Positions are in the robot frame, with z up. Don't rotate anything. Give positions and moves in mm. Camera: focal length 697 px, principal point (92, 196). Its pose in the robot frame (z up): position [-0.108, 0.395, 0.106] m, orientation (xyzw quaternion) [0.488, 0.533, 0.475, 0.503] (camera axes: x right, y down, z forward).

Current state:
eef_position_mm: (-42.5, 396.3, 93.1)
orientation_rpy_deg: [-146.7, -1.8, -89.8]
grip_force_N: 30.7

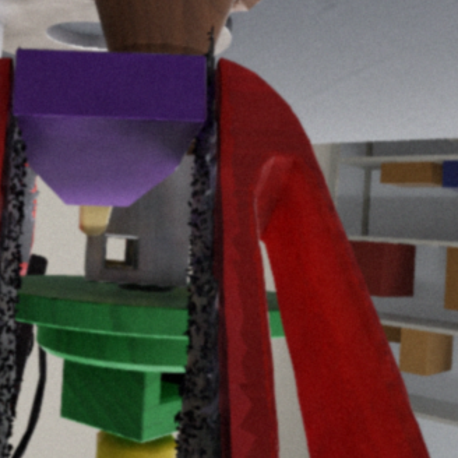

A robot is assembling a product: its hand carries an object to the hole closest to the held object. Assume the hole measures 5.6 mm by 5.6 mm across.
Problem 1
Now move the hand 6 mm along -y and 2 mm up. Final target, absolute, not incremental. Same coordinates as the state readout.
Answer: (-42.5, 390.3, 95.1)

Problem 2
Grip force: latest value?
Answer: 30.7 N

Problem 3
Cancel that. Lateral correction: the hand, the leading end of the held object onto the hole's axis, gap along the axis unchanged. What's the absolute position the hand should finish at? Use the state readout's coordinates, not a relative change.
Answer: (-42.5, 402.2, 98.4)
